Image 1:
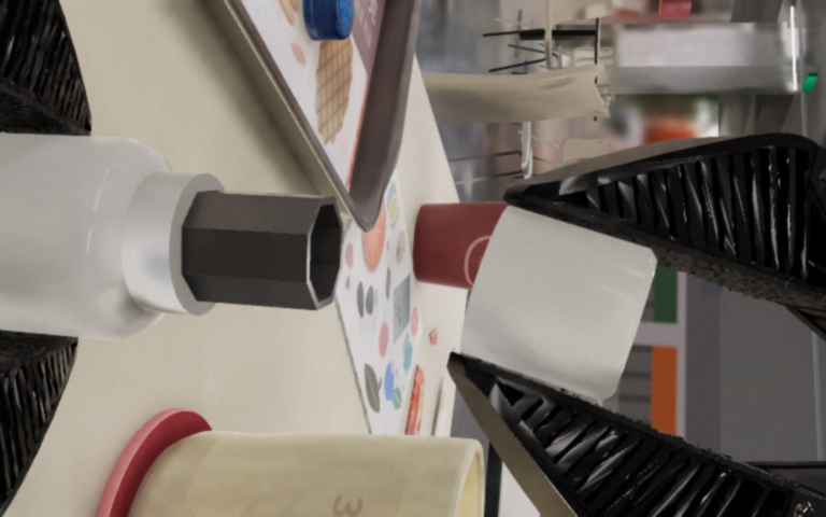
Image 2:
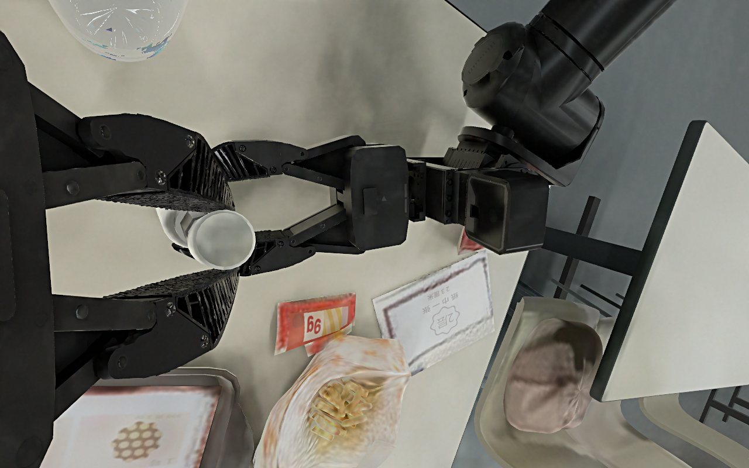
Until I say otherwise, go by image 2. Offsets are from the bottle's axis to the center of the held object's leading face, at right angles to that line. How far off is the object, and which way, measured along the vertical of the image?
2.9 mm toward the top

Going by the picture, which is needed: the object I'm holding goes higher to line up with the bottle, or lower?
lower

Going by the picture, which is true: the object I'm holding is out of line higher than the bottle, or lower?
higher

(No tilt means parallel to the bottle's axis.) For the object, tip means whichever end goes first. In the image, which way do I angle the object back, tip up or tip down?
Tip up

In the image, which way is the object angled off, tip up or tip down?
Tip down

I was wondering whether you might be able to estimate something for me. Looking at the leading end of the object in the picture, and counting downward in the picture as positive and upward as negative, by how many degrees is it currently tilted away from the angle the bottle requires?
+14°
